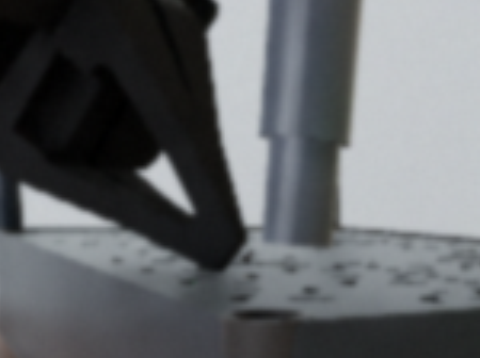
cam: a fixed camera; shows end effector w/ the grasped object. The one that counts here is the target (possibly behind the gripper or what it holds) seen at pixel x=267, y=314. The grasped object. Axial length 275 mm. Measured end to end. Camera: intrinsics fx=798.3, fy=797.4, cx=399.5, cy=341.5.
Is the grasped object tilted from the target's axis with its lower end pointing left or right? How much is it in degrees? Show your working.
Lower end at (296, 244)
30 mm back along its center line: (310, 70)
If it were straight, that would be at (295, 69)
The difference has a component of 14.9 px right
At about 5.84 px/mm, that's 14.9 / 5.84 = 2.6 mm
Its rear end leans asin(2.6 / 30) = 5° that way, so its lower end points left
=> 5° left
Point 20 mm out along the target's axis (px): (266, 201)
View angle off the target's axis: 82°
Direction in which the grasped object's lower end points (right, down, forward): [-0.10, 0.98, 0.15]
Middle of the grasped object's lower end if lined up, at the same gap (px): (266, 244)
